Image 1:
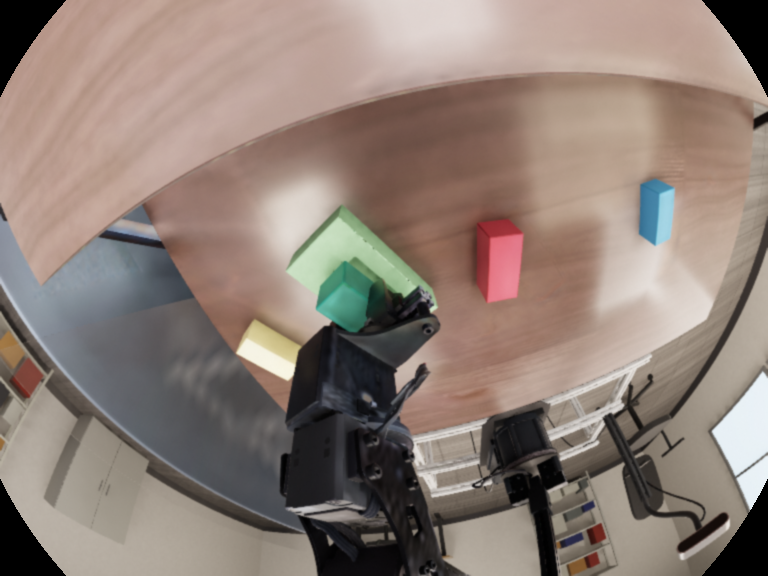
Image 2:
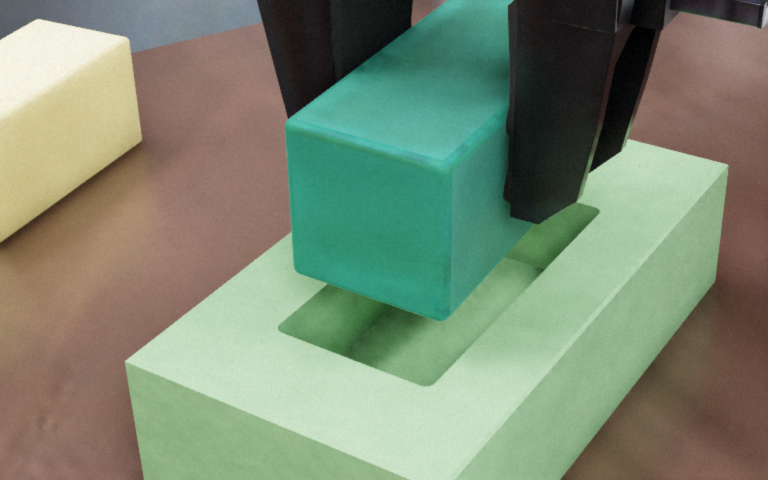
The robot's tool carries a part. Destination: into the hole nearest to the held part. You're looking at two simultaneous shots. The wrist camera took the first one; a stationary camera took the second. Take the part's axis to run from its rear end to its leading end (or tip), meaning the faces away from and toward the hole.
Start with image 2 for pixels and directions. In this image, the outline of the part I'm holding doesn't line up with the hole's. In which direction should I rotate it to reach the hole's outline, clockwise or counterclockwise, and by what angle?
Clockwise, 2°.

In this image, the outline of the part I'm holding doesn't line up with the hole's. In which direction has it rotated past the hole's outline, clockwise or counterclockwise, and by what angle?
Counterclockwise, 2°.

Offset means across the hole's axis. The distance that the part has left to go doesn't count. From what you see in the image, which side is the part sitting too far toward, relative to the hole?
The right

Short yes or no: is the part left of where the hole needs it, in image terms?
No

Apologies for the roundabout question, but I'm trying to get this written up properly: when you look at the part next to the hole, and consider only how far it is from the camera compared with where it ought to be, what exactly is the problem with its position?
It's too far from the camera

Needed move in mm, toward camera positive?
6 mm

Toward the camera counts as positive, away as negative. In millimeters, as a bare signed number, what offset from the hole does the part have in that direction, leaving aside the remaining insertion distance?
-6
